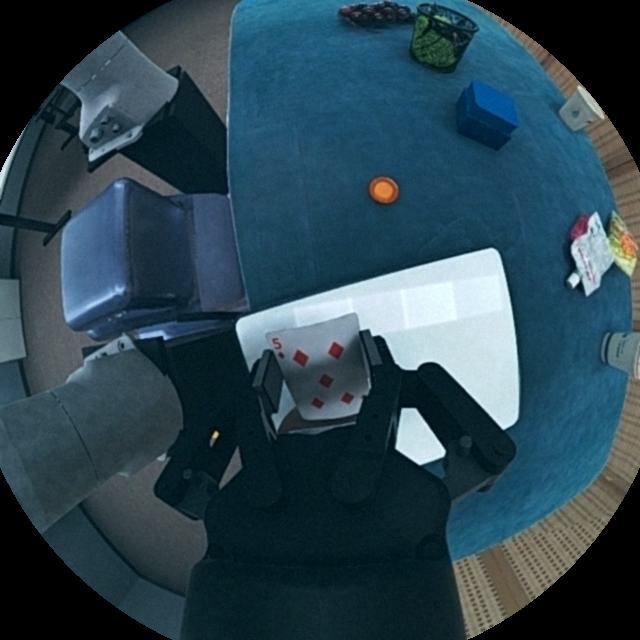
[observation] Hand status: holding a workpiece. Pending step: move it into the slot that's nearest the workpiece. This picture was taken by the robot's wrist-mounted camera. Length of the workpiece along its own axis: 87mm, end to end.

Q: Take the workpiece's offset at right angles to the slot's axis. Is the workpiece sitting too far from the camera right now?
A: Yes
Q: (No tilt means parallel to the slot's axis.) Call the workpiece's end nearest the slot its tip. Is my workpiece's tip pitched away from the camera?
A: Yes.
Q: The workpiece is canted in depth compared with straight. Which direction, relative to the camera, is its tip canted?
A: Away from the camera
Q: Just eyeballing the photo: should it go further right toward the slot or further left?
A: It should go further left.
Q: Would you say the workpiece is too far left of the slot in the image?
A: No
